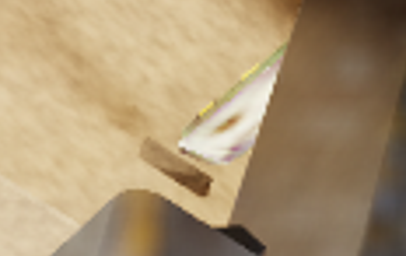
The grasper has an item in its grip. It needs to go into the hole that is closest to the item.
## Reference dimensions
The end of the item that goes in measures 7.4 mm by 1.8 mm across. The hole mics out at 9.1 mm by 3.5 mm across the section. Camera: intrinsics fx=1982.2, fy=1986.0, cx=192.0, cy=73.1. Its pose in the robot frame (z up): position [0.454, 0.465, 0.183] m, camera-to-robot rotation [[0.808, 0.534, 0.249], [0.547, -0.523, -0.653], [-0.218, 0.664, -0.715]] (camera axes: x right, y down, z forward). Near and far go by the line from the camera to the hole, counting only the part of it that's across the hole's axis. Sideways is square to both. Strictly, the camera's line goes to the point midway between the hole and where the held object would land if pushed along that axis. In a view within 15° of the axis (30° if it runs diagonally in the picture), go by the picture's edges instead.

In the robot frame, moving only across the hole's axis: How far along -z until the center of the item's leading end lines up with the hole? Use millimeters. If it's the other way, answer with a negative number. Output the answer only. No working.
0

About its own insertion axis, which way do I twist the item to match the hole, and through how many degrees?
Clockwise, through 13.2 degrees.

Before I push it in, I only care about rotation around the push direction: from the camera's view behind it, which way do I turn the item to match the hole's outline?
Clockwise

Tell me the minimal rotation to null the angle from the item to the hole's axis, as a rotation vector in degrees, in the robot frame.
[-5, 0, 0]

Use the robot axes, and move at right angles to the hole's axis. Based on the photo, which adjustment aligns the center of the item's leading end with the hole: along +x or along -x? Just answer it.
-x

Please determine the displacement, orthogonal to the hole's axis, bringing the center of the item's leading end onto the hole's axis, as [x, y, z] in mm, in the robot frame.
[-0.6, 0.0, 0.0]

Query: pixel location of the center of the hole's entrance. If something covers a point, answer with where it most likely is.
(175, 167)

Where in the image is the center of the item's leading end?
(196, 156)

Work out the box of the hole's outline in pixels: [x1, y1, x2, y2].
[139, 138, 212, 196]

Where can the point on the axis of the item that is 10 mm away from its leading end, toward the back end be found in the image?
(248, 113)

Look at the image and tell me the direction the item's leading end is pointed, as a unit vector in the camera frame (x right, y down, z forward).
[-0.53, 0.46, 0.71]

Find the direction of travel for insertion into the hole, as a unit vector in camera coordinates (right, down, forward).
[-0.55, 0.52, 0.65]

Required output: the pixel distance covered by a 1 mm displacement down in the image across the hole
9.3

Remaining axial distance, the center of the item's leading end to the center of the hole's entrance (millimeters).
3 mm

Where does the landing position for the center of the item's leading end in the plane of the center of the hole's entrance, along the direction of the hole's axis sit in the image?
(180, 171)

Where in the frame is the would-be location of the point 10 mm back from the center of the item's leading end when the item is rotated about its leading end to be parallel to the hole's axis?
(250, 107)

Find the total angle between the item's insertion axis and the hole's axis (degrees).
4.8 degrees

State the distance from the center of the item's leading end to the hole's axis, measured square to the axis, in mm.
1 mm
